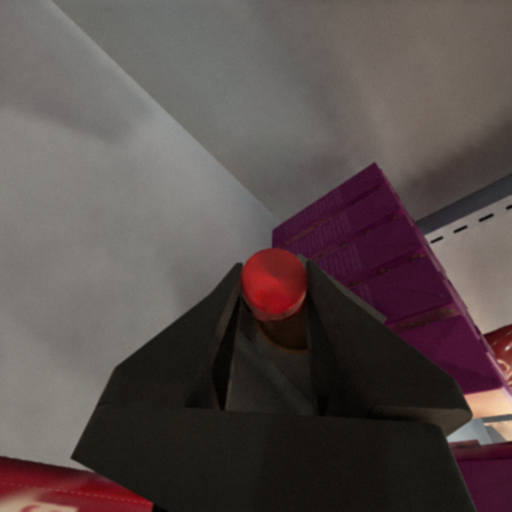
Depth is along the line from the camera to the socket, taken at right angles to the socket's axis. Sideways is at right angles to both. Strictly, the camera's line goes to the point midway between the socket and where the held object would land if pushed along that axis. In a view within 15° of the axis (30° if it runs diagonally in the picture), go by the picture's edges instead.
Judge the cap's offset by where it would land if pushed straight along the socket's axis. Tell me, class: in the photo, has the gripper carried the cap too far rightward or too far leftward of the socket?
It has carried it too far leftward.

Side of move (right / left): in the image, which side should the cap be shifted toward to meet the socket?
Right

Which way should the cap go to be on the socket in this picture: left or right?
right

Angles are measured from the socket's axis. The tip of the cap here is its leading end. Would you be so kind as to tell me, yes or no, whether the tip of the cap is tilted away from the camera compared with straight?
Yes

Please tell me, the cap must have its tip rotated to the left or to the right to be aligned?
To the left.

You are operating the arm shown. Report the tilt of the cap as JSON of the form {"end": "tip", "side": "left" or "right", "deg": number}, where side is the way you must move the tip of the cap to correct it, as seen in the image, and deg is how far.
{"end": "tip", "side": "left", "deg": 3}
